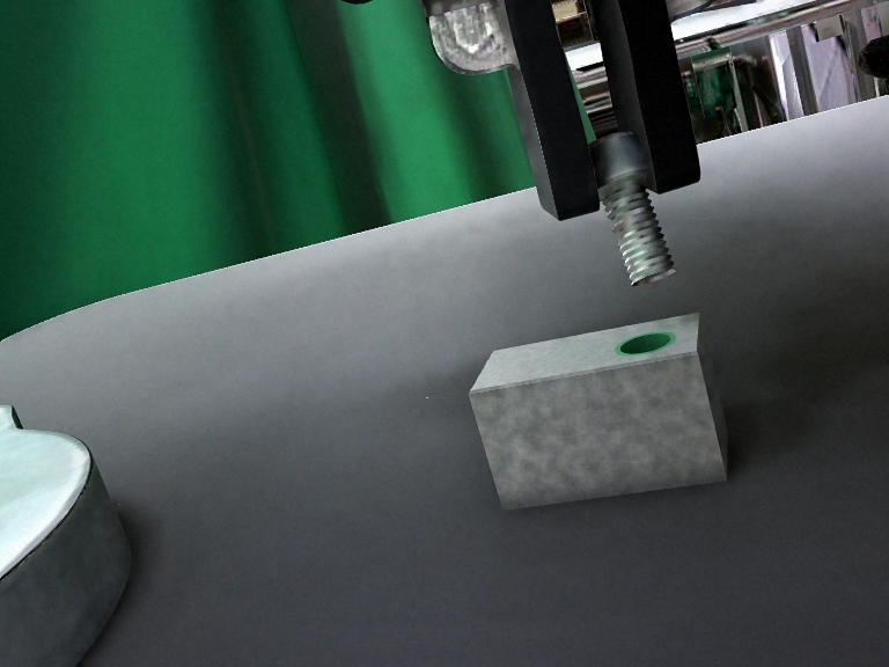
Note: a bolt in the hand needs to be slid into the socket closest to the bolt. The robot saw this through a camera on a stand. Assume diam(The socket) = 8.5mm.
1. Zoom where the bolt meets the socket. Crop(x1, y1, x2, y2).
crop(520, 90, 840, 410)
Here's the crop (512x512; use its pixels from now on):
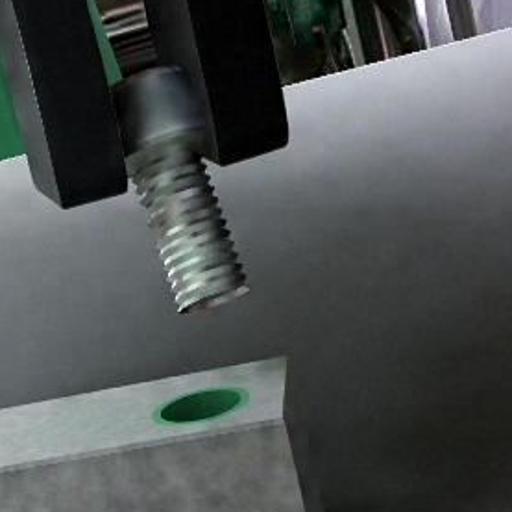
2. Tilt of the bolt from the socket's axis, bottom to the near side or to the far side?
near side
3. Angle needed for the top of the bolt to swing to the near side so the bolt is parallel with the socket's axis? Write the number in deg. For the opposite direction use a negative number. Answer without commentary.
25
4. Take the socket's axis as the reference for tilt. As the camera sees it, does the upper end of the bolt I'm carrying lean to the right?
No
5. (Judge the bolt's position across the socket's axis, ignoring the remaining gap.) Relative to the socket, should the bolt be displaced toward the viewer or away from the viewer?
Toward the viewer
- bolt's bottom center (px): [214, 300]
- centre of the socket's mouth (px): [200, 405]
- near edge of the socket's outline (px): [203, 419]
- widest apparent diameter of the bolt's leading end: 77 px
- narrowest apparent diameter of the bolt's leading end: 12 px
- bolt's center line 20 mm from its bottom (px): [151, 124]
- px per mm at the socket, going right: 9.7
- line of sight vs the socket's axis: 71°
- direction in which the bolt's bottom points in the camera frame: [0.30, 0.94, -0.17]
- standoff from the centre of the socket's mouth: 9.8 mm
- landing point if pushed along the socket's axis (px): [235, 386]
